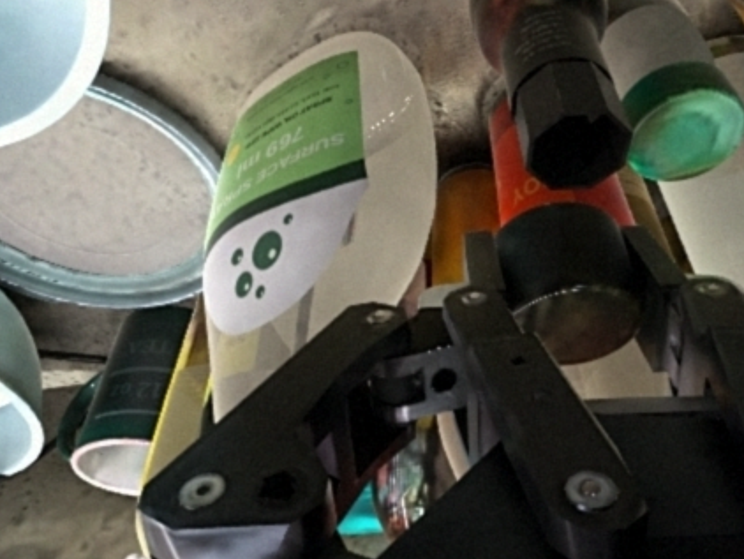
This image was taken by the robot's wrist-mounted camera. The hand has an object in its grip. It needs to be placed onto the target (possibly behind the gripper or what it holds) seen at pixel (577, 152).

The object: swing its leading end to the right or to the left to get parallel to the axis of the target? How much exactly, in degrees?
0°
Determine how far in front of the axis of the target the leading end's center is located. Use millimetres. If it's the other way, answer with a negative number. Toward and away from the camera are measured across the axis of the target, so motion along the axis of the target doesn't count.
-11.7
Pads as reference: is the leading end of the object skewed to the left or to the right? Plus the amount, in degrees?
left, 1°
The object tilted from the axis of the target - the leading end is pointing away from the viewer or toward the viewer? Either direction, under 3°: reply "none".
none
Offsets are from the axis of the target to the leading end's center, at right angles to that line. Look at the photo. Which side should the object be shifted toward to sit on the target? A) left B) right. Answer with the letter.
B
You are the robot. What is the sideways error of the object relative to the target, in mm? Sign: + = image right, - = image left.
-12.0 mm
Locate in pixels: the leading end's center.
[553, 247]
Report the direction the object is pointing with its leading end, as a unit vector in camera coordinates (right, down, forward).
[-0.04, -0.74, 0.68]
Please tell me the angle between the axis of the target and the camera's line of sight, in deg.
42°
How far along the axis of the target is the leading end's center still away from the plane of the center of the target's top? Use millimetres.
20.1 mm
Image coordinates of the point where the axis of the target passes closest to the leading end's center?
[593, 205]
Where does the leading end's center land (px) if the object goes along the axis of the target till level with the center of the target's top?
[542, 194]
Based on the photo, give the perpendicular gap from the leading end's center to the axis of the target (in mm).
16.8 mm
